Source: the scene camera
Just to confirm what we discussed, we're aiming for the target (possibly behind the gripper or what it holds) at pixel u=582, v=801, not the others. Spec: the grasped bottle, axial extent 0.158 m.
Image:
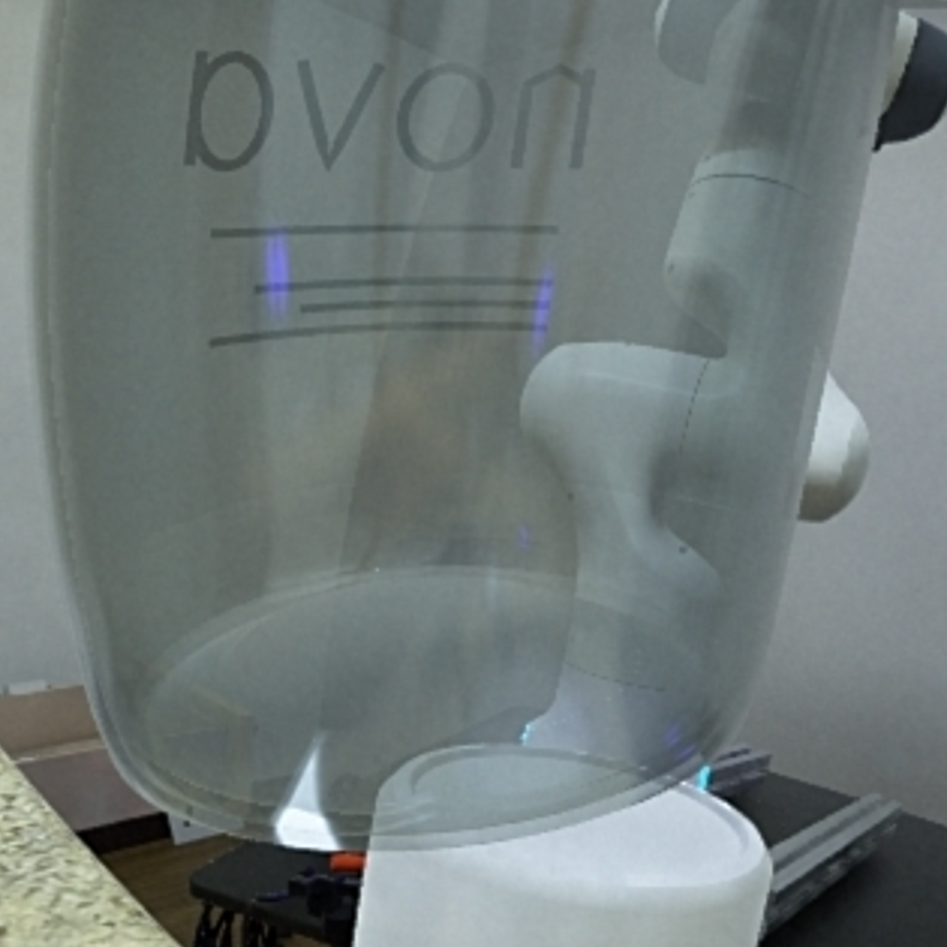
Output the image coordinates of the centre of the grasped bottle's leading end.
(426, 676)
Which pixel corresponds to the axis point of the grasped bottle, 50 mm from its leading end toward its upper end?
(462, 69)
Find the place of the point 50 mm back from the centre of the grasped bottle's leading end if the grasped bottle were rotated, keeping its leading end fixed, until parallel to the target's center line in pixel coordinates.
(562, 125)
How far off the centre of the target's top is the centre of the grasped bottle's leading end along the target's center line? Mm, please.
7.4 mm
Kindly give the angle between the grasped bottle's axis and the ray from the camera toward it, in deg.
66°
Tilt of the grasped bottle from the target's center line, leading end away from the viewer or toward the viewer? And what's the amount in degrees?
away, 13°
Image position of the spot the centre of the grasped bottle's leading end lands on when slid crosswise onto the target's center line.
(600, 717)
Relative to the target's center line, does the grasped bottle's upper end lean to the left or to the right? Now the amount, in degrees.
left, 8°
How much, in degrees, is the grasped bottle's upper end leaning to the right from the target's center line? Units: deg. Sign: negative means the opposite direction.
-8
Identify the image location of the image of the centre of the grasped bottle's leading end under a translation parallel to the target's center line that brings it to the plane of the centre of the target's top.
(415, 757)
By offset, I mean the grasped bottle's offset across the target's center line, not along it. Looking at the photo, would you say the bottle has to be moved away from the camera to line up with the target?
No
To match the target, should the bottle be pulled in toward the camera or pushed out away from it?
Pulled in
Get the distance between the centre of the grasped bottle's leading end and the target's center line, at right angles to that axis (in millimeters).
15.7 mm
